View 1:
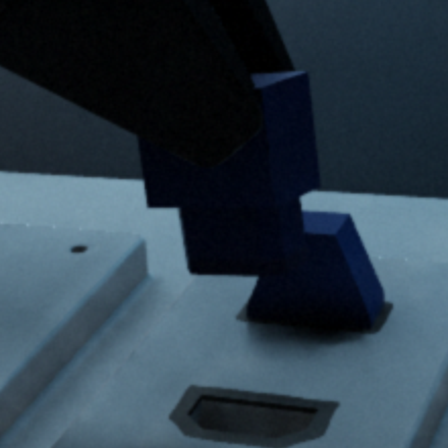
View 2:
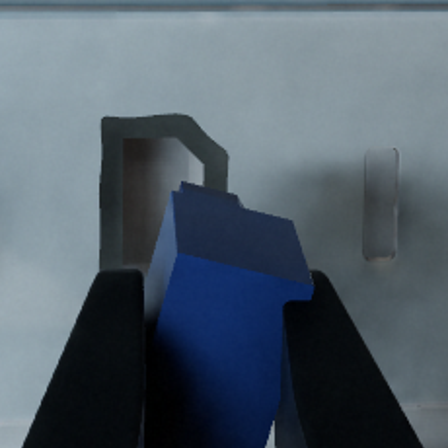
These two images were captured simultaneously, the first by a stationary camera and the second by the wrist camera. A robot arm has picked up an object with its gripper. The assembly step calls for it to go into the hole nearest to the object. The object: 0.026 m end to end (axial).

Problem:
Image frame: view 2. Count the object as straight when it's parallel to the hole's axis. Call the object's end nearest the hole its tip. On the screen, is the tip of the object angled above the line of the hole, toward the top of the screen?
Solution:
Yes
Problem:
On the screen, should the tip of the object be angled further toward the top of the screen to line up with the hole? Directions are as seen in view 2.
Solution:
No
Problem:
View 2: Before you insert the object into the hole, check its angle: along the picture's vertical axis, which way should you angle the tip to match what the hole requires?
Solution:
Down
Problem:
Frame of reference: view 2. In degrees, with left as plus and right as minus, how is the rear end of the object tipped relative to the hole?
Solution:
+8°
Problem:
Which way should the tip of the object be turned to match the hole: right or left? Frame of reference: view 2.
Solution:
Left
